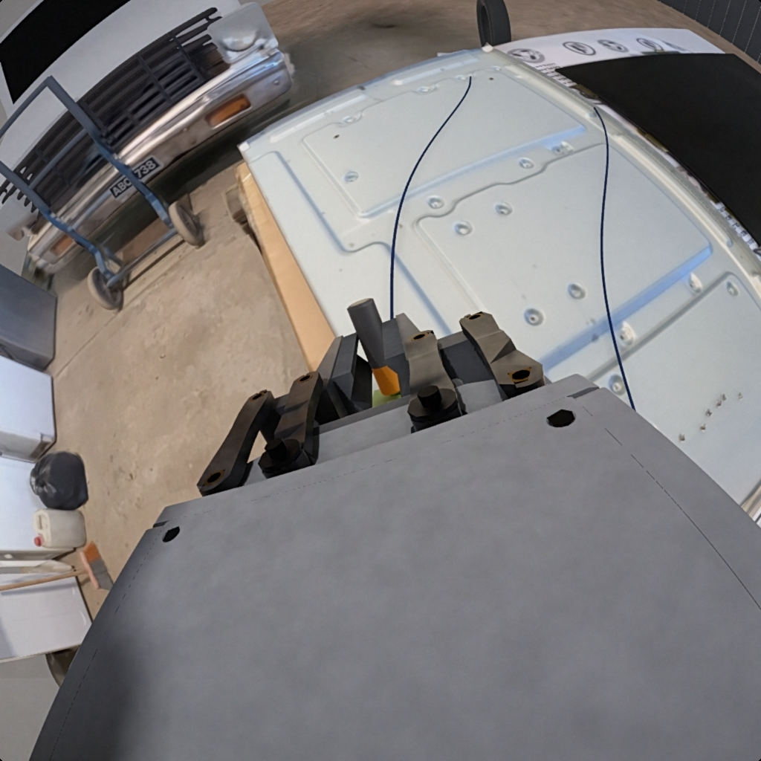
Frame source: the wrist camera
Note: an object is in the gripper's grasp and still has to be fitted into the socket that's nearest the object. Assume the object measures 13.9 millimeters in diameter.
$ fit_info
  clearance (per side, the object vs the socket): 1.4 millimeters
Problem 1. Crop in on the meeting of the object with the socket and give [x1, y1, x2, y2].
[340, 300, 460, 420]
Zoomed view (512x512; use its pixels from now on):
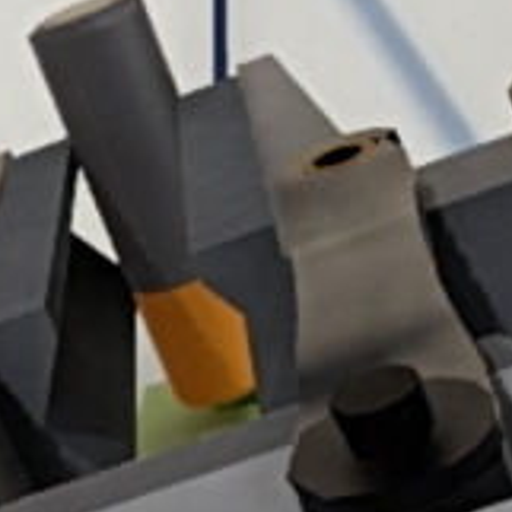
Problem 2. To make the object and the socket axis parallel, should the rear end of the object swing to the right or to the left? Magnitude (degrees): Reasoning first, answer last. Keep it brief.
Leading end at (232, 390)
50 mm back along its center line: (82, 11)
If it were straight, that would be at (95, 1)
The difference has a component of 14.8 px to the left
At about 8.64 px/mm, that's 14.8 / 8.64 = 1.7 mm
Its rear end leans asin(1.7 / 50) = 2° that way, so its leading end points to the right
=> 2 degrees right
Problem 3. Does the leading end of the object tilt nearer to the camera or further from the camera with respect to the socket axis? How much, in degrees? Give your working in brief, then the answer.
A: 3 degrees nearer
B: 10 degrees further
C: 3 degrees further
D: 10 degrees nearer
If it were straight, the object would be seen about 77° from end-on
It's seen about 67° from end-on
Its rear end leans 77 - 67 = 10° nearer to the camera, so its leading end points further from the camera
=> B
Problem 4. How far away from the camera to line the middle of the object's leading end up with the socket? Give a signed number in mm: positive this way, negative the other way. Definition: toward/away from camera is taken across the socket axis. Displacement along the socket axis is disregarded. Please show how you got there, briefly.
Leading end at (232, 390), socket at (268, 382)
Gap along the axis ≈ 1.1 mm
Pushed straight in, it lands at (235, 398)
Its miss has a component of 4.2 px nearer to the camera
Scale that way ≈ 1.91 px/mm
Offset = 4.2 / 1.91 = 2.2 mm
=> 2.2
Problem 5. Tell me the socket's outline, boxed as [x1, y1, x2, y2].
[204, 356, 333, 410]
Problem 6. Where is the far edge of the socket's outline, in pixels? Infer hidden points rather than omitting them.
(262, 368)
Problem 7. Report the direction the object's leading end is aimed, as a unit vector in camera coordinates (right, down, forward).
[0.35, 0.87, 0.36]
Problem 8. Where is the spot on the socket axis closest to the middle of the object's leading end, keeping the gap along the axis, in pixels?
(265, 374)
